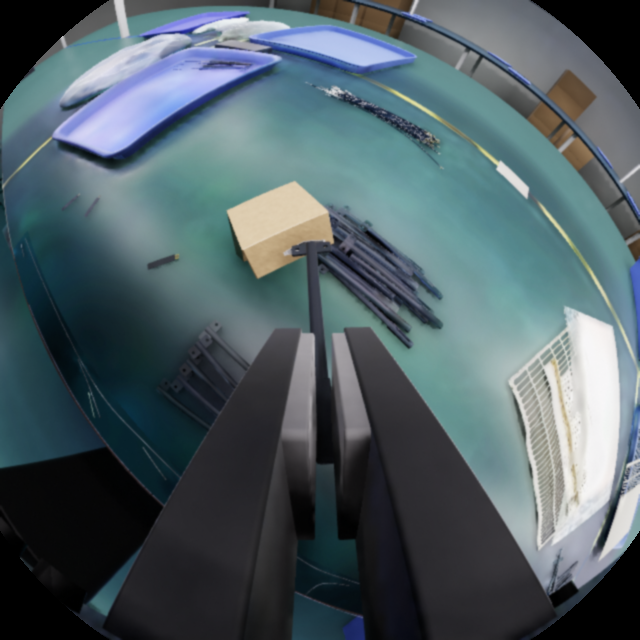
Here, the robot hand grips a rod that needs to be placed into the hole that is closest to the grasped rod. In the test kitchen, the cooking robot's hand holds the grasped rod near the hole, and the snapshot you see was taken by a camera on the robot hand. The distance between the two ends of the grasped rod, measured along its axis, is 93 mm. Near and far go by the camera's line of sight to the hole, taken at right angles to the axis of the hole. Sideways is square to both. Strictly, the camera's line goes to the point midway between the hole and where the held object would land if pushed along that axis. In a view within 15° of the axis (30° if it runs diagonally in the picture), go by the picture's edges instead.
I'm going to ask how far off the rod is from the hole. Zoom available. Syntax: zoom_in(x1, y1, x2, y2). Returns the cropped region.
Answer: zoom_in(230, 190, 440, 400)
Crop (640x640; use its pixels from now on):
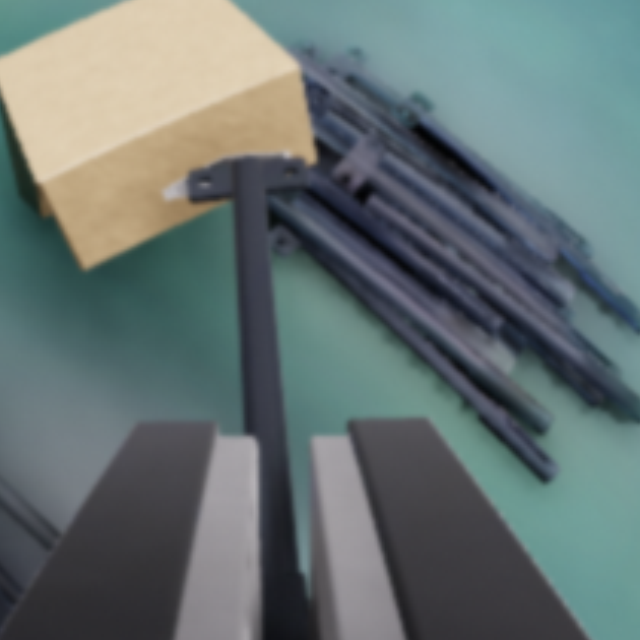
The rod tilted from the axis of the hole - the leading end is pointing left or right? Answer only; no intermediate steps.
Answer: Right
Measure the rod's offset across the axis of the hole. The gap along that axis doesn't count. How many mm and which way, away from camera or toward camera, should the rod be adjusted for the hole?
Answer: 7 mm away from the camera.
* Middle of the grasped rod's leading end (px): (246, 163)
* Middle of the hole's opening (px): (227, 172)
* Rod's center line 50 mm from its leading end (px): (265, 429)
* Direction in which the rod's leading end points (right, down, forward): [-0.07, -0.78, 0.62]
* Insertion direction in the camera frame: [-0.42, -0.71, 0.56]
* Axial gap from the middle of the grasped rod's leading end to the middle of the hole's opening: 9 mm
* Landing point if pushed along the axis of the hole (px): (223, 134)
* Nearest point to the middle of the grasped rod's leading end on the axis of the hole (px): (249, 202)
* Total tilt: 21°
